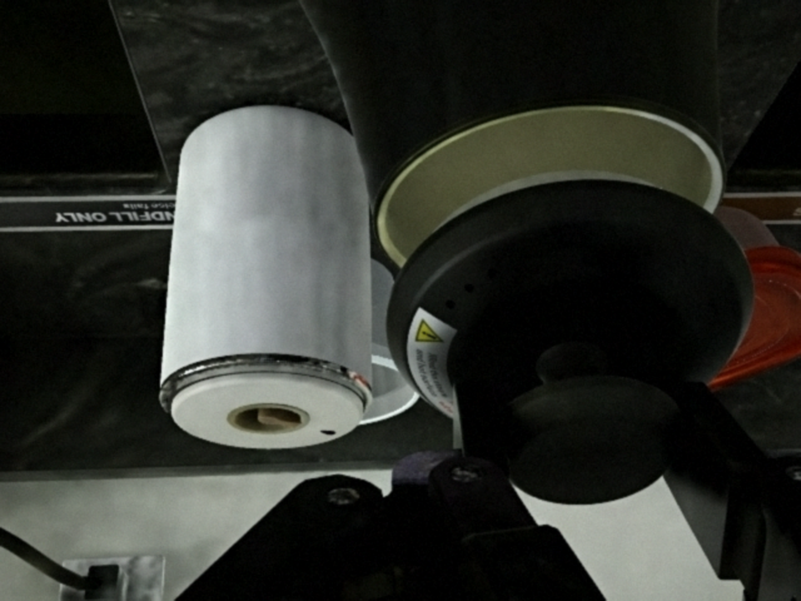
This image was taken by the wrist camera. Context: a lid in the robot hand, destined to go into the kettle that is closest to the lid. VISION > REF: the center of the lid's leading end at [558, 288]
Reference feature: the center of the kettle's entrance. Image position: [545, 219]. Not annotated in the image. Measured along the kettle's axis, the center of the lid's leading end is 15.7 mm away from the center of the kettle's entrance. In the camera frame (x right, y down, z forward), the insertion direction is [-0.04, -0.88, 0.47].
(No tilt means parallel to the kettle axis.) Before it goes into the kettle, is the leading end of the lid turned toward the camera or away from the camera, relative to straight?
away
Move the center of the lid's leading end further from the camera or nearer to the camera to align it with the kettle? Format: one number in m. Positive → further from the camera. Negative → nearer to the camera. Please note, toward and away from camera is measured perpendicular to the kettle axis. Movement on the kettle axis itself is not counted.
-0.0056
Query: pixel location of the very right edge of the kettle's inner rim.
[714, 191]
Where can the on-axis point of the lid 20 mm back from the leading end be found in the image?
[570, 354]
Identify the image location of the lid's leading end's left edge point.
[413, 312]
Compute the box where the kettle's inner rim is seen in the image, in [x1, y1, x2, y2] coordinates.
[385, 112, 712, 295]
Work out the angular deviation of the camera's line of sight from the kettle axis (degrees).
58 degrees
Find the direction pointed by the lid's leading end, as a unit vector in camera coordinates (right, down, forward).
[0.01, -0.72, 0.70]
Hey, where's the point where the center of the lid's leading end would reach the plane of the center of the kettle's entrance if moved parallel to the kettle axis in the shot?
[549, 231]
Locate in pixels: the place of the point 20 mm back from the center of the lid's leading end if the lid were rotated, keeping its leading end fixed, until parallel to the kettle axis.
[570, 368]
